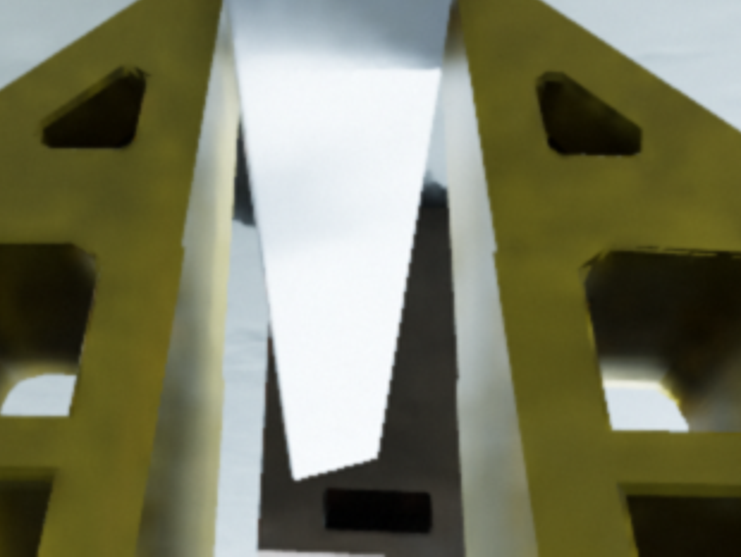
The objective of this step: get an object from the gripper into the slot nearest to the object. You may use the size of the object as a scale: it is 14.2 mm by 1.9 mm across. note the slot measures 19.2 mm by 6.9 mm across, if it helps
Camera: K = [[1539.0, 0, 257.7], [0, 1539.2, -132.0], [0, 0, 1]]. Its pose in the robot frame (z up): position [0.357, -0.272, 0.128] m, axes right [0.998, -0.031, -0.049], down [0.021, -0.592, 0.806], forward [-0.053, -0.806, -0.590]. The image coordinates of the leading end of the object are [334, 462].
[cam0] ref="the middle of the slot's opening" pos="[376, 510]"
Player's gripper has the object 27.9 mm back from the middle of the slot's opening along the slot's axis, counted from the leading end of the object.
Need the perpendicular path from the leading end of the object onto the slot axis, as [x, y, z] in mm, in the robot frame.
[6.8, 0.2, 0.3]

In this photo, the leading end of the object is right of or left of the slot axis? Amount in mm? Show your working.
Leading end at [334, 462], slot at [376, 510]
Gap along the axis ≈ 27.9 mm
Pushed straight in, it lands at [338, 507]
Its miss has a component of 38.6 px left
Scale that way ≈ 5.68 px/mm
Offset = 38.6 / 5.68 = 6.8 mm
Answer: left, 6.8 mm

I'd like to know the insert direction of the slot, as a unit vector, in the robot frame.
[0.03, -1.00, 0.00]

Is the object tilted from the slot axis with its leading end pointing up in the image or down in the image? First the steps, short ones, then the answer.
Leading end at [334, 462]
50 mm back along its center line: [335, 404]
If it were straight, that would be at [325, 359]
The difference has a component of 44.2 px down in the image
At about 7.44 px/mm, that's 44.2 / 7.44 = 5.9 mm
Its rear end leans asin(5.9 / 50) = 7° that way, so its leading end points up in the image
Answer: up

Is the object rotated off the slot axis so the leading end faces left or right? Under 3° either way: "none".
none

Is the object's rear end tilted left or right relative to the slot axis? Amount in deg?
right, 1°

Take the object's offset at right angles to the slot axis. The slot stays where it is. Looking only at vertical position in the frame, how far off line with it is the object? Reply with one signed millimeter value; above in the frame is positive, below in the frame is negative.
+0.7 mm

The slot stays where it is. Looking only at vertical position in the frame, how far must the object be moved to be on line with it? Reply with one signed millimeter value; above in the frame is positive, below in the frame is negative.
-0.7 mm

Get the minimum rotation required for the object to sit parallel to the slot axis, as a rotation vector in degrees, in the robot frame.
[-7, 0, 2]

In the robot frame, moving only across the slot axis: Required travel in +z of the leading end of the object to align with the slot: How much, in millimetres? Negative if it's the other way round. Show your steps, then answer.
Move right ≈ 6.8 mm, along [1.00, 0.03, -0.05]
Move down in the image ≈ 0.7 mm, along [0.05, 0.00, 1.00]
z: 6.8 × -0.05 + 0.7 × 1.0 = 0.4 mm
Answer: 0.4

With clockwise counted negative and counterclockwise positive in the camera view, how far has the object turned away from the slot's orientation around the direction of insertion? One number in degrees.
+17°

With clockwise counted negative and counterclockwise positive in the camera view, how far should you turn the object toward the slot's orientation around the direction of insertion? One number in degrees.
-17°

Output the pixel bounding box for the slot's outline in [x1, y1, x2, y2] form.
[321, 487, 432, 533]

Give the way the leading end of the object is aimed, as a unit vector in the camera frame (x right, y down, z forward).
[0.04, 0.49, 0.87]
